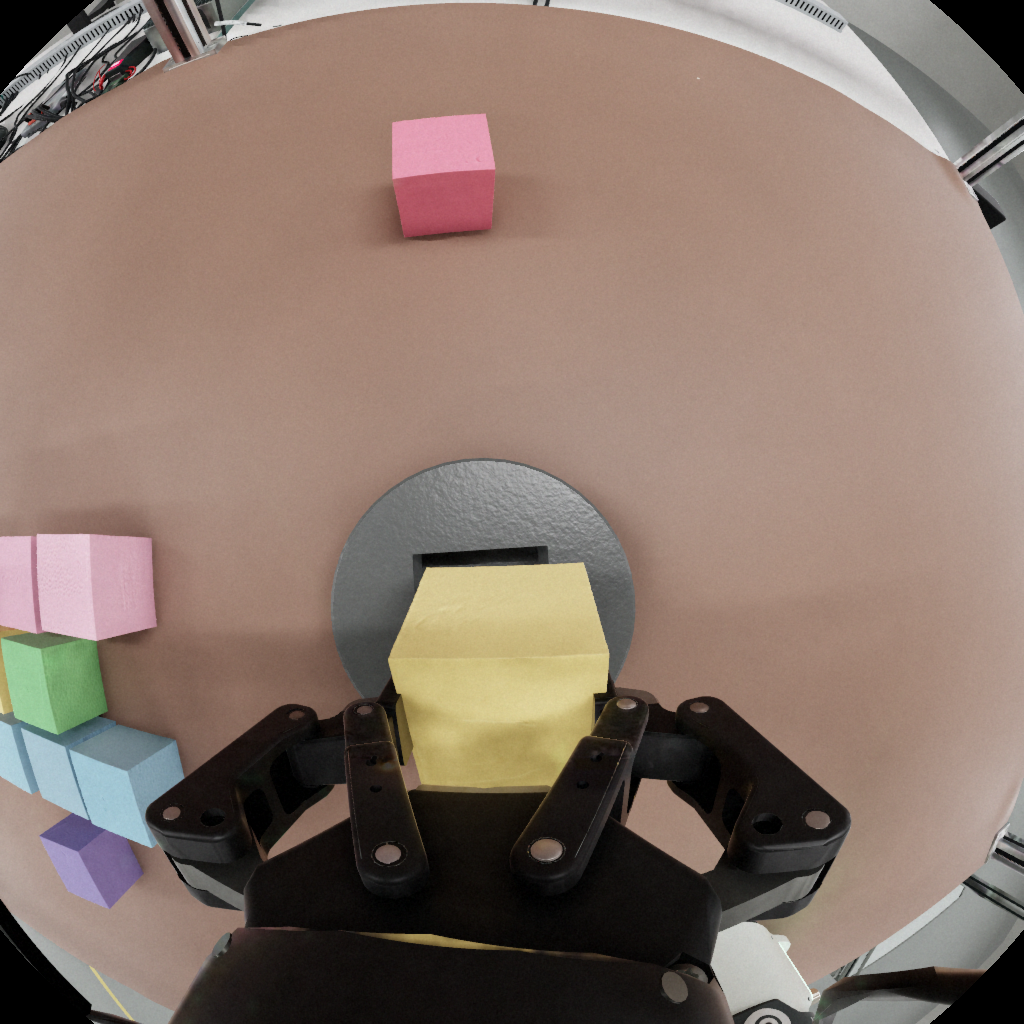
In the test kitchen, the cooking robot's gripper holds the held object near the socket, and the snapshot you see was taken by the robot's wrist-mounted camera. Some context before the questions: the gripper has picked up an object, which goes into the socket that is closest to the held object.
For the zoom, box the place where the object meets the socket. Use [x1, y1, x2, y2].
[340, 500, 670, 830]
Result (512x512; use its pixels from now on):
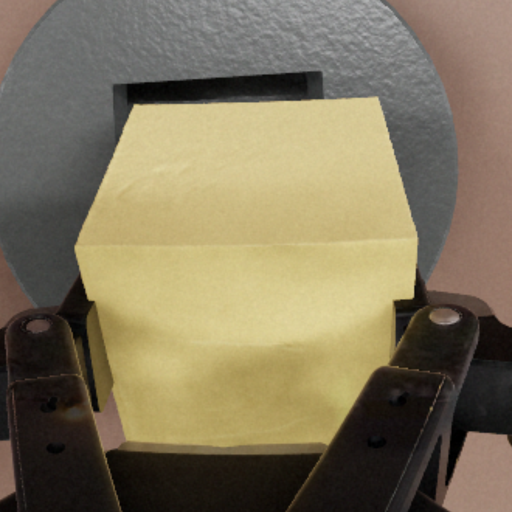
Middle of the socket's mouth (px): (223,179)
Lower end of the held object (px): (260,200)
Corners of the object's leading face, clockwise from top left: (132,104), (378,95), (373,280), (161,284)
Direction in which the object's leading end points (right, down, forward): [0.03, -0.33, 0.94]
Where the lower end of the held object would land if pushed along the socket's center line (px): (254,183)

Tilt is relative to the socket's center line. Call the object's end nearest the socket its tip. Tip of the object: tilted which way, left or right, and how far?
6° to the right

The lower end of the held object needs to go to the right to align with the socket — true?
No

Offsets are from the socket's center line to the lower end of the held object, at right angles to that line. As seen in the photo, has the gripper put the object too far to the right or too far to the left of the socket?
It has put it too far to the right.

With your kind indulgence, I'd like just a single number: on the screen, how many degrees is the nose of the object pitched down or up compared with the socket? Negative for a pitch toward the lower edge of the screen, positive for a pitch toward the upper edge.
+23°

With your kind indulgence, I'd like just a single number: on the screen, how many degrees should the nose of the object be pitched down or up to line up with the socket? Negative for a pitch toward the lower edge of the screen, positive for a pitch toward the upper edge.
-23°

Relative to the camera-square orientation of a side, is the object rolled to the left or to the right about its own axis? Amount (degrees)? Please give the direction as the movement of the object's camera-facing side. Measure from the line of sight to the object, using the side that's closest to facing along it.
Left, 6 deg

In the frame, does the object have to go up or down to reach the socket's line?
It has to go up in the frame.
